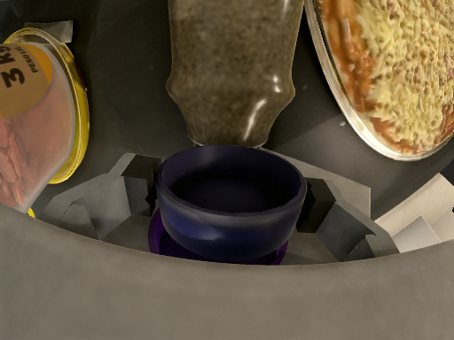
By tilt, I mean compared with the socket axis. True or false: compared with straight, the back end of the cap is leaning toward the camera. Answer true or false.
false
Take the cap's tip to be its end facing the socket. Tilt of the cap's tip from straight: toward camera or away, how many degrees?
Toward, 6°
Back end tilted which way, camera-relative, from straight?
Away from the camera.
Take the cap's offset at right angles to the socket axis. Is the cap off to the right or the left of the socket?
It's off to the right.
